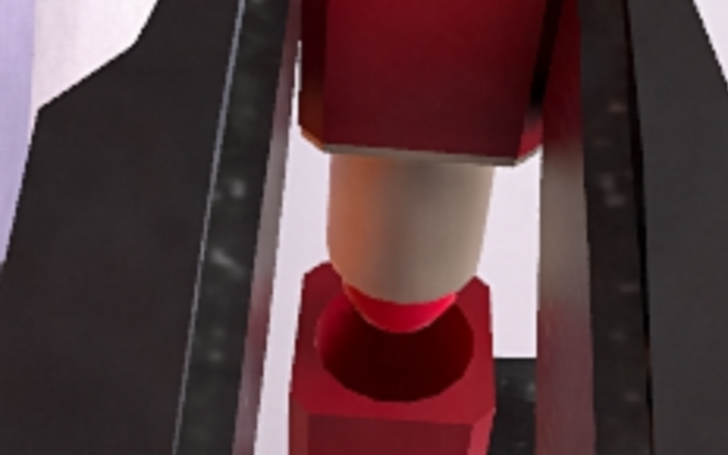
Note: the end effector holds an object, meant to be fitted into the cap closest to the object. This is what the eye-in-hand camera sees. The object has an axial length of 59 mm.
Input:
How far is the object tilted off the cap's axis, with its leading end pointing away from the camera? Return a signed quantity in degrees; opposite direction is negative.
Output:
-1
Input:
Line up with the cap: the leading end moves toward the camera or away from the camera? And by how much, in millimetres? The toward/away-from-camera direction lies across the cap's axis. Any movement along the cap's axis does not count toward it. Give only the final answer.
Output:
1.9 mm toward
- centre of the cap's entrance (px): [394, 337]
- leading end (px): [397, 309]
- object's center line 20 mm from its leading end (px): [412, 166]
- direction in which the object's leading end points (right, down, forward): [-0.07, 0.77, 0.63]
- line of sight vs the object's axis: 42 degrees
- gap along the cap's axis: 2.4 mm
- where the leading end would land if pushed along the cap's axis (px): [395, 324]
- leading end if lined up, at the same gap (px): [396, 323]
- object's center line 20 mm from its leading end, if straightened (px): [411, 167]
